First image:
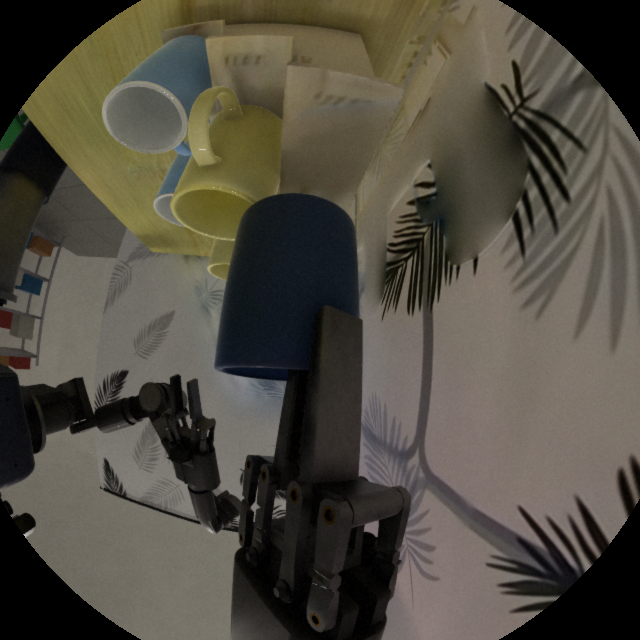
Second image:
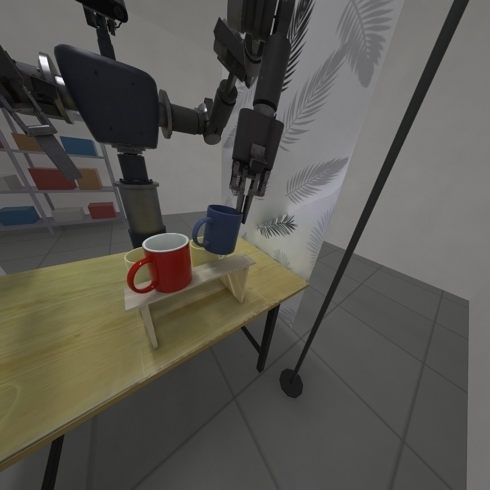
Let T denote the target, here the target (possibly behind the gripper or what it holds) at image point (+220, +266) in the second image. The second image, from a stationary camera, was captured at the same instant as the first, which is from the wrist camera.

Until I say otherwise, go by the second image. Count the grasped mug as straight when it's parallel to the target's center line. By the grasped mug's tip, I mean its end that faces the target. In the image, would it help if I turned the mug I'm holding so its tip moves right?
Yes
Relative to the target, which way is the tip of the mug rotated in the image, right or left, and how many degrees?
Left, 9 degrees
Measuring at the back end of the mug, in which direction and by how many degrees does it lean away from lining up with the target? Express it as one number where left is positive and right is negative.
-9°
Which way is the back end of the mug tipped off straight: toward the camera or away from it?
The back end is tipped away from the camera.
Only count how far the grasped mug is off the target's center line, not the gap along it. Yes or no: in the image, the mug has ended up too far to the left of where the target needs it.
Yes
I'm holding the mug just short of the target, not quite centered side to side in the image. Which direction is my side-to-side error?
Leftward.
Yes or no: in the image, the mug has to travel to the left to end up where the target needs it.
No
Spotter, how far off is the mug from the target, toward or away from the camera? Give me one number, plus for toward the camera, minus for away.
-9.0 mm
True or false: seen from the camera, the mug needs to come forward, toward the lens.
True
